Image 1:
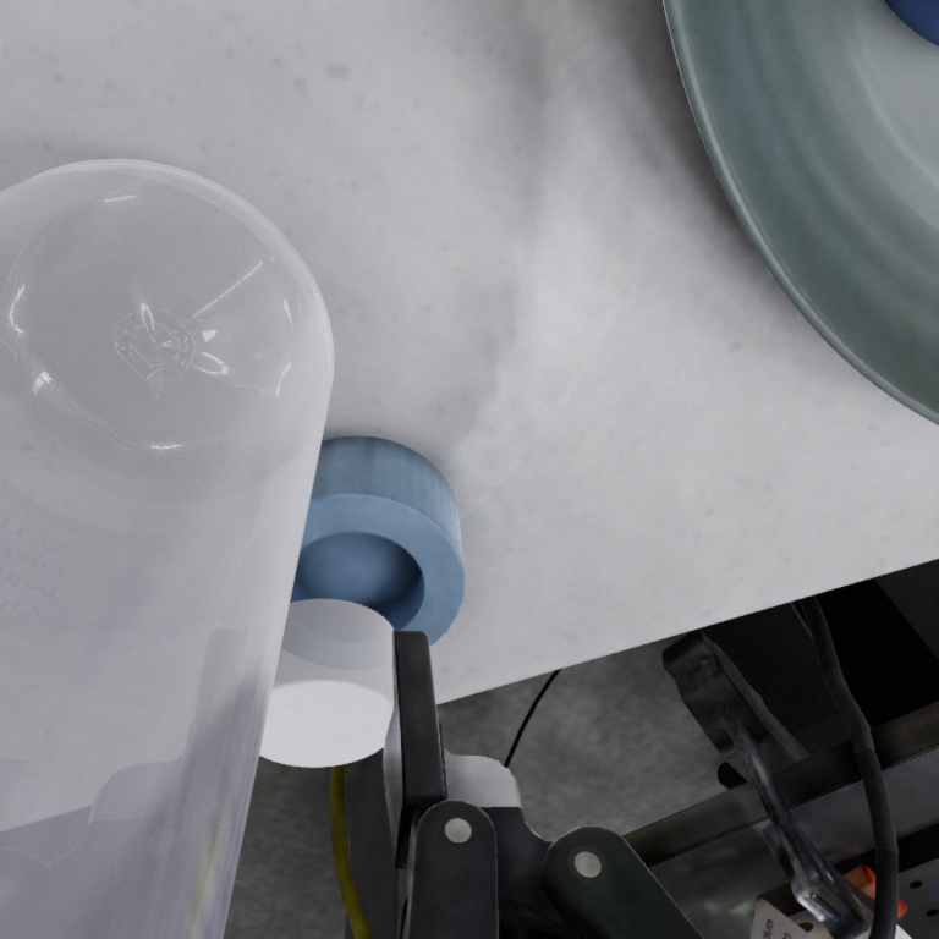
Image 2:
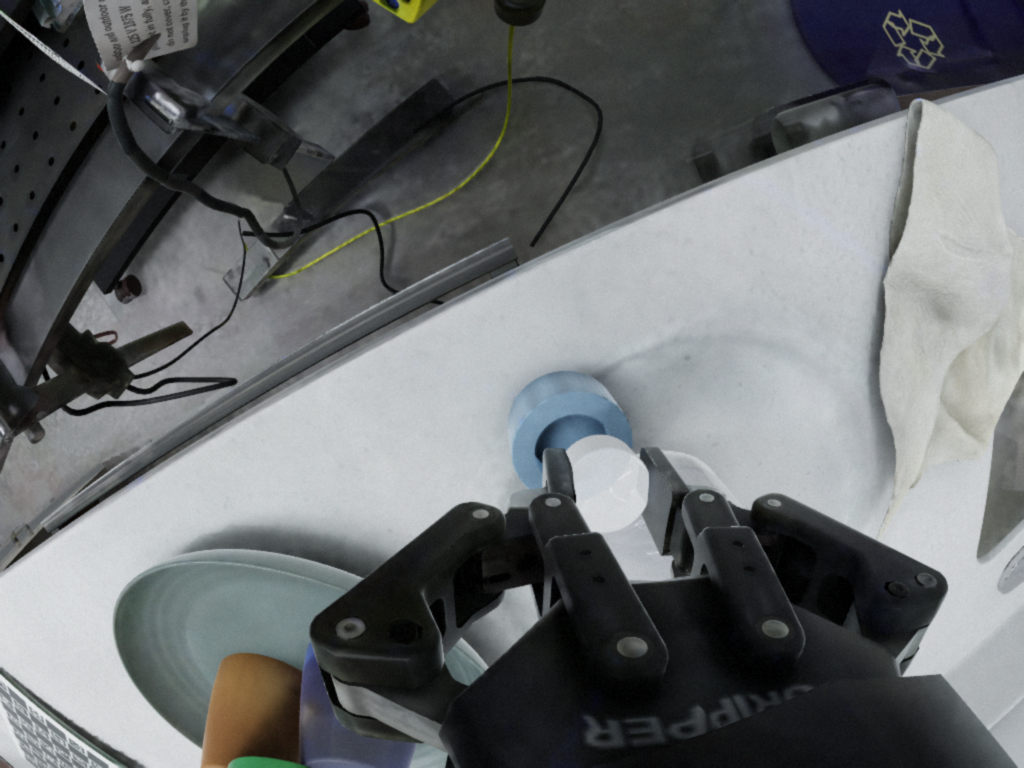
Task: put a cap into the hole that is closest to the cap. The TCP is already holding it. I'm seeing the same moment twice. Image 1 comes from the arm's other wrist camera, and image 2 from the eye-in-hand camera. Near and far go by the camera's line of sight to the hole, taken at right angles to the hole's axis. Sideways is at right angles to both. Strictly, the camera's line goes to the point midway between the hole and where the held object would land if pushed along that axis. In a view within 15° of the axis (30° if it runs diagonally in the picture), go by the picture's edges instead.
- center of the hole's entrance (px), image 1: [354, 589]
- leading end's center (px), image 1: [322, 646]
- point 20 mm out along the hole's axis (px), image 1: [348, 653]
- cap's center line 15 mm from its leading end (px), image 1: [319, 714]
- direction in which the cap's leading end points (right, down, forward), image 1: [-0.10, -0.67, 0.73]
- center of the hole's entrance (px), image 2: [573, 450]
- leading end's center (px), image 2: [598, 475]
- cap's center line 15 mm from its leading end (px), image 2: [606, 488]
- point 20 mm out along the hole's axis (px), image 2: [584, 476]
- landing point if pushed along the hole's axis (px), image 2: [587, 451]
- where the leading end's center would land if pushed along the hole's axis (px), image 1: [330, 586]

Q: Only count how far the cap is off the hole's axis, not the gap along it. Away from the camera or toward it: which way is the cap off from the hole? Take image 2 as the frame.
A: away

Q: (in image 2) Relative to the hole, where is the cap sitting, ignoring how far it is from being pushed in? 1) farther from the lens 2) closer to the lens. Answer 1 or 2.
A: 1

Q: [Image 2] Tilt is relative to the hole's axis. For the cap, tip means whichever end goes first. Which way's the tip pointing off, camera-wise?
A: Away from the camera.

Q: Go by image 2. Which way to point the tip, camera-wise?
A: Toward the camera.
